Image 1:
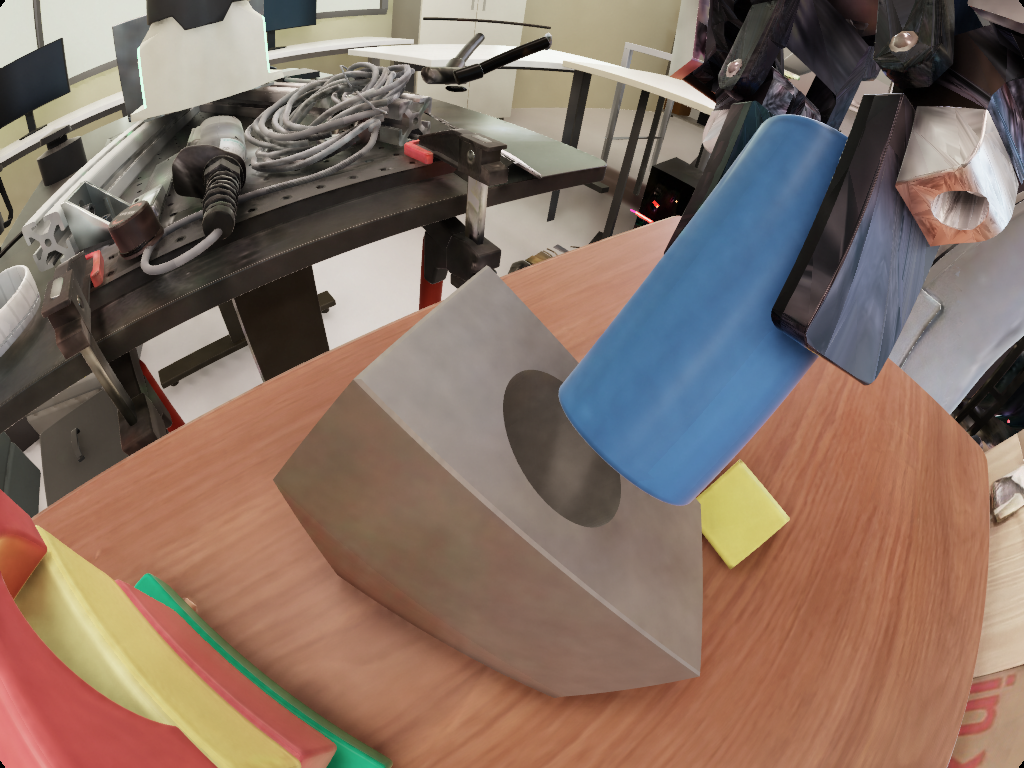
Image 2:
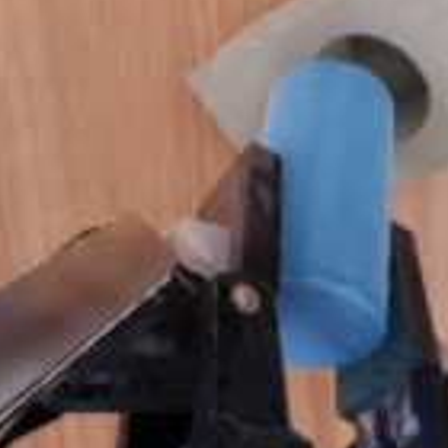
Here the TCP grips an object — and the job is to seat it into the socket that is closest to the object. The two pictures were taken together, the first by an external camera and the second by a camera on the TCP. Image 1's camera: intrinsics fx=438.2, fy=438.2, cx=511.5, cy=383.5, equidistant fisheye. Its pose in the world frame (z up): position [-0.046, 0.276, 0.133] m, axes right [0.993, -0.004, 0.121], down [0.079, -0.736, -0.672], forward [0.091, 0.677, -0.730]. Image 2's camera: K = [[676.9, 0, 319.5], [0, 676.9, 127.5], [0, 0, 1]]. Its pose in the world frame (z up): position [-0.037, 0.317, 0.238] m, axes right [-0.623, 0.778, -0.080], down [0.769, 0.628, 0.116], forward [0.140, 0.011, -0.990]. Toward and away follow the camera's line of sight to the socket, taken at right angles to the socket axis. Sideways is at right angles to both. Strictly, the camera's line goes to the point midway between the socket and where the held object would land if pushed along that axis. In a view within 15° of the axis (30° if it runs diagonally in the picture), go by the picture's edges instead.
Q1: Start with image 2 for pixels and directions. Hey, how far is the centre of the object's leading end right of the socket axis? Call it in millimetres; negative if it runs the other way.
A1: -4.7

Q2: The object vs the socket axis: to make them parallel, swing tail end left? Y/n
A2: yes

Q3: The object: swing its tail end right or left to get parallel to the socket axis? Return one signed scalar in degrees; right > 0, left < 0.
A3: -20
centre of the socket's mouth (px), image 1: (568,445)
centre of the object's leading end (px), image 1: (625,444)
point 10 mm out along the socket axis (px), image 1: (610,420)
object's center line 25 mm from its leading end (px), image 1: (719,331)
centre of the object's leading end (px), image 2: (331,107)
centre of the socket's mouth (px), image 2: (367,92)
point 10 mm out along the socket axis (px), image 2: (351,112)
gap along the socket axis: 10.7 mm
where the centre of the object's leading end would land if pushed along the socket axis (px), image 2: (349,85)
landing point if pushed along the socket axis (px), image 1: (578,470)
